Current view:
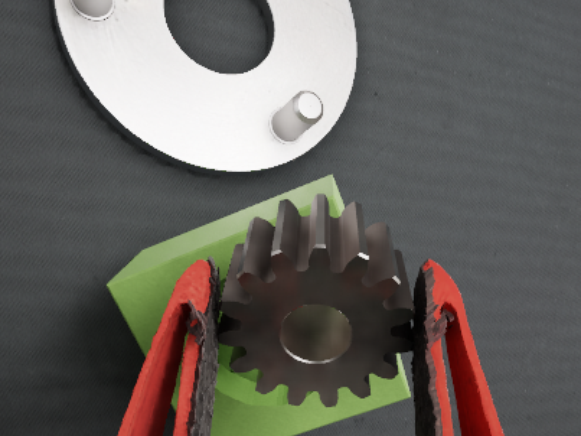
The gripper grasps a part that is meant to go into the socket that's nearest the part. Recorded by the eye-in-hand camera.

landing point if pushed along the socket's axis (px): (318, 243)
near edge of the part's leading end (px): (332, 194)
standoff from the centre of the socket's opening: 28.5 mm
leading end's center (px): (317, 273)
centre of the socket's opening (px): (264, 340)
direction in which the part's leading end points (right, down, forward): [0.03, -0.55, 0.83]
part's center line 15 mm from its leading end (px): (316, 307)

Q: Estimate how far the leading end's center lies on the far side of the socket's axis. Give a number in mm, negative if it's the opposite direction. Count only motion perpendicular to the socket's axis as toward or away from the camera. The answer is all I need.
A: -33.3

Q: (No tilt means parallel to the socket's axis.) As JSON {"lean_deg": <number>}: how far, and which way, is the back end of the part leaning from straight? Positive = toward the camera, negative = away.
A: {"lean_deg": -12.2}

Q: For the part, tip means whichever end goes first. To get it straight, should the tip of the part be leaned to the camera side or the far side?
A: Lean it 12.2° to the far side.
